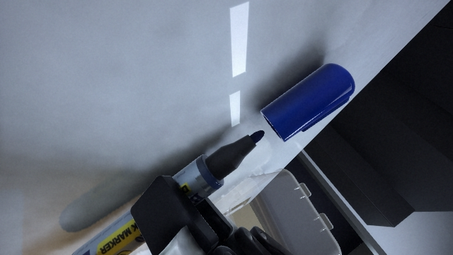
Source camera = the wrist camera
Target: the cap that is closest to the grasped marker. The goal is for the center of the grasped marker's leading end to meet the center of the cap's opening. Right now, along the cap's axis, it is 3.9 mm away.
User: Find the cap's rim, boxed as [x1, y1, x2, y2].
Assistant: [262, 114, 281, 138]

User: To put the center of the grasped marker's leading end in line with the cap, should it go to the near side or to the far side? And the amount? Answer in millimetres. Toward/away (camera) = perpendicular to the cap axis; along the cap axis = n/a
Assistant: Can't tell exactly from this view: probably between 26.0 mm to the near side and 5.0 mm to the far side. A closer look or another angle would help.

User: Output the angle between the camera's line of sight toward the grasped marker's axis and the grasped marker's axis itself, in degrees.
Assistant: 85°

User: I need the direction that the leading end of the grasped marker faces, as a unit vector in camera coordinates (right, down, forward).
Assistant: [0.79, -0.61, -0.08]

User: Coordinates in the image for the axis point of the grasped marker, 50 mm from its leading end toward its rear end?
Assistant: [183, 191]

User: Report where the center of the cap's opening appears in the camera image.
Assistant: [271, 126]

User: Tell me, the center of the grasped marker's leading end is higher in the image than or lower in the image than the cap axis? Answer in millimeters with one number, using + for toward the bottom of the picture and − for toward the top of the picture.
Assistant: -0.3

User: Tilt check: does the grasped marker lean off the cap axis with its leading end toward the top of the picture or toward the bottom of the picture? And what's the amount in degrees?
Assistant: up, 1°

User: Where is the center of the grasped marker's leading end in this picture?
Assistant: [264, 131]
